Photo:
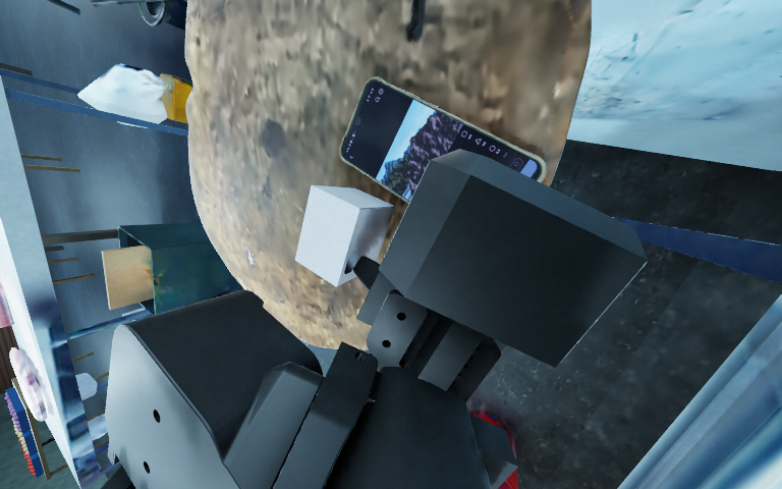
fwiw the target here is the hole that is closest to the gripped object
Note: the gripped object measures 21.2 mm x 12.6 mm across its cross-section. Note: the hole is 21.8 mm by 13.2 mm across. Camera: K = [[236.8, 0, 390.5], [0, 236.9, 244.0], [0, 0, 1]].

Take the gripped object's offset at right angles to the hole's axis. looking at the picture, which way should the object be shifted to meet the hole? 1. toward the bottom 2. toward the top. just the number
1
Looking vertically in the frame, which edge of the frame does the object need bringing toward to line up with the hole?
The bottom edge
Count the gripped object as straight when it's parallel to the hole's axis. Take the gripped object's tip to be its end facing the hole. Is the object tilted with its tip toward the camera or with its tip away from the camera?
It's tilted 8° with its tip away from the camera.
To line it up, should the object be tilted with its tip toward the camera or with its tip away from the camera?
Tilt it 8° with its tip toward the camera.
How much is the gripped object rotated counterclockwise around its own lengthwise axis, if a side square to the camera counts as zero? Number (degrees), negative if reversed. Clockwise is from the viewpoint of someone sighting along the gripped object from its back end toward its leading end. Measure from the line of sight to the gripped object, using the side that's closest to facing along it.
12
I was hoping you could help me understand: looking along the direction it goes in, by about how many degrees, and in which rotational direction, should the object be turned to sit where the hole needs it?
21° counterclockwise
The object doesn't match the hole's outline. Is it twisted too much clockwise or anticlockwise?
clockwise
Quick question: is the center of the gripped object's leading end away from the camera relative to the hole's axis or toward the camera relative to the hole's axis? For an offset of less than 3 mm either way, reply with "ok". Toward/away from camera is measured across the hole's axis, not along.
ok
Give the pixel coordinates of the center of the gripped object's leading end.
[358, 262]
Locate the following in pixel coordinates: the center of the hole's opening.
[351, 262]
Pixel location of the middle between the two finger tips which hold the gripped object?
[408, 303]
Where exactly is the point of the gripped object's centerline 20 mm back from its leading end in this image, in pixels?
[374, 276]
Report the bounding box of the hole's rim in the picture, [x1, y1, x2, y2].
[344, 250, 358, 274]
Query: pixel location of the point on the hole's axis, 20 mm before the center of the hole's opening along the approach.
[371, 273]
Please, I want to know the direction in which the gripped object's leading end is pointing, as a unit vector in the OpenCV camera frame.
[-0.72, -0.51, 0.48]
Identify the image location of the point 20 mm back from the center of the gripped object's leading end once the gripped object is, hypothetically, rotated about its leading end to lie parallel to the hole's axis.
[378, 274]
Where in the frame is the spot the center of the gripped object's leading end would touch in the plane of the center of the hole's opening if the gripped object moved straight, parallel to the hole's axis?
[353, 260]
